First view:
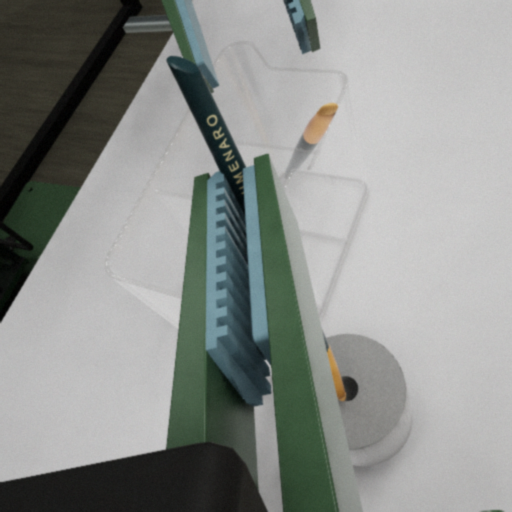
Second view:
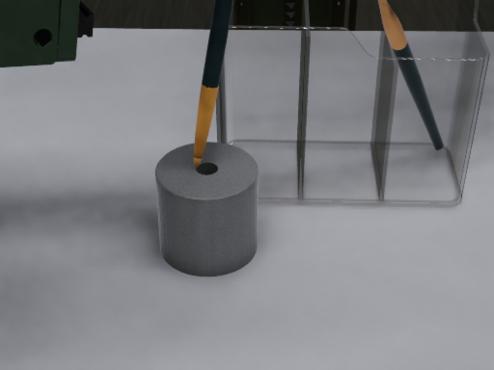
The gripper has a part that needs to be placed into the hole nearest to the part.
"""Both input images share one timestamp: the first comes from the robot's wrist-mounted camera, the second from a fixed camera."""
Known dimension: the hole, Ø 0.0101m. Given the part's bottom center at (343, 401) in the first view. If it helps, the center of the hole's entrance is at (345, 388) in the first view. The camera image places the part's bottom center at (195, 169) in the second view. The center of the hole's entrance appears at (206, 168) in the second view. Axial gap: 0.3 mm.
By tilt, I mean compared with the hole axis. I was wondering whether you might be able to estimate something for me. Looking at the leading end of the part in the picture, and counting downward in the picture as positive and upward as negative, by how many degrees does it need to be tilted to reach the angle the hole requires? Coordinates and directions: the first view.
-11.2°

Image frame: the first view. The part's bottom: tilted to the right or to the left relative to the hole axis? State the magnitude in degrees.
1.2° right

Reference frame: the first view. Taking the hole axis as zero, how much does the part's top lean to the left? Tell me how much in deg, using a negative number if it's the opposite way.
1.2

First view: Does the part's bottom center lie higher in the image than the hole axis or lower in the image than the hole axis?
lower

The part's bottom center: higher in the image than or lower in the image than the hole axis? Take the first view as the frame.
lower
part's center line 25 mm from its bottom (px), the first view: (329, 371)
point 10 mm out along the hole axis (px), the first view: (341, 381)
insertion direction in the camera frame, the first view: [0.31, 0.47, 0.83]
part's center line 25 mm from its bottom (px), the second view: (204, 119)
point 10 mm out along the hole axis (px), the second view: (206, 150)
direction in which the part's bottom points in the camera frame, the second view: [-0.18, 0.86, 0.48]
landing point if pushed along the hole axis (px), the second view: (195, 169)
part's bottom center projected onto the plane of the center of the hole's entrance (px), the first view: (343, 401)
